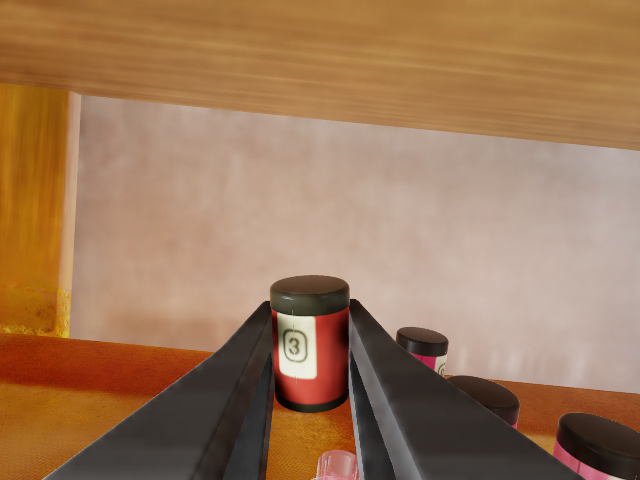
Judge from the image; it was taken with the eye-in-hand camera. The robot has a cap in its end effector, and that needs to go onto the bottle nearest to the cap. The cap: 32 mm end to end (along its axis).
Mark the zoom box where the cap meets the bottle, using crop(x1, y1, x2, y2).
crop(90, 130, 440, 480)
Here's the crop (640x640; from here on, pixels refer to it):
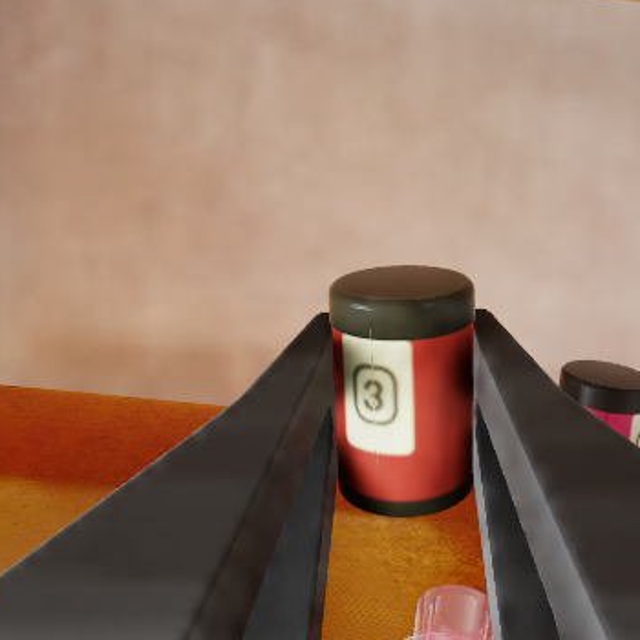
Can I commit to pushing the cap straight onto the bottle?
Not yet. Tilt the cap's upper end 7° right and 4° away from the camera, pivoting on its bottom. Shift the cap 11 mm right and 4 mm toward the camera. Then push it straight on.
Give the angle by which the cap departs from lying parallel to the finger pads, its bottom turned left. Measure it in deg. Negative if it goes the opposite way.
0
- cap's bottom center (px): [406, 477]
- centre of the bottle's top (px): [459, 611]
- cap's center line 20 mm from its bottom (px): [403, 356]
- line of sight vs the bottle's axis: 56°
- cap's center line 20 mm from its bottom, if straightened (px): [420, 354]
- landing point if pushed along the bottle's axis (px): [394, 585]
